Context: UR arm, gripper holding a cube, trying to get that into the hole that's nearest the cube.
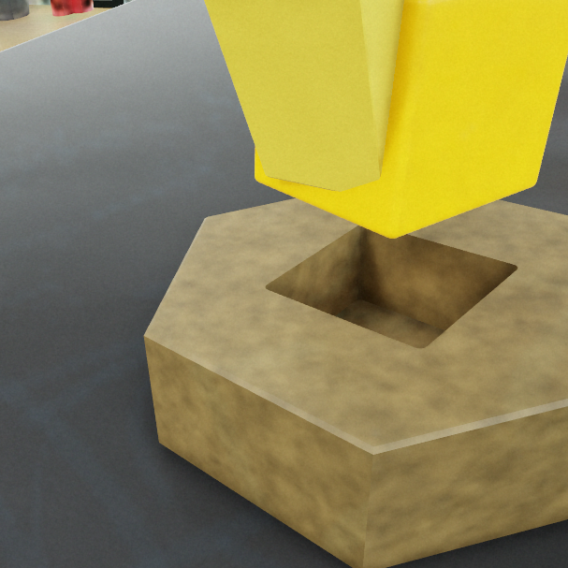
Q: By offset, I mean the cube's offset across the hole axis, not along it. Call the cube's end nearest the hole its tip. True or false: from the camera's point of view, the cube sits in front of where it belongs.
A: True
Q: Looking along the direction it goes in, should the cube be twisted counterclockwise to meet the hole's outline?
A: Yes.
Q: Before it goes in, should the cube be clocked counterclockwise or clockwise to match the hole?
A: counterclockwise
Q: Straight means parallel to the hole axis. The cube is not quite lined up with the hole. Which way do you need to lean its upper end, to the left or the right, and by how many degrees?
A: To the left, 2.2°
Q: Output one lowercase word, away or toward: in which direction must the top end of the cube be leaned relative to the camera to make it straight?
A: toward
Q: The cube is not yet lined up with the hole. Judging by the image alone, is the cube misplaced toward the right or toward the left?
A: Toward the left
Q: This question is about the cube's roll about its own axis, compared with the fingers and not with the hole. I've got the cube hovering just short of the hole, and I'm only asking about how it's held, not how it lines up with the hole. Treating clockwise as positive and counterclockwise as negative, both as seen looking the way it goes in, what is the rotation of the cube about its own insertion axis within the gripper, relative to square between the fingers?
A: 11.4°
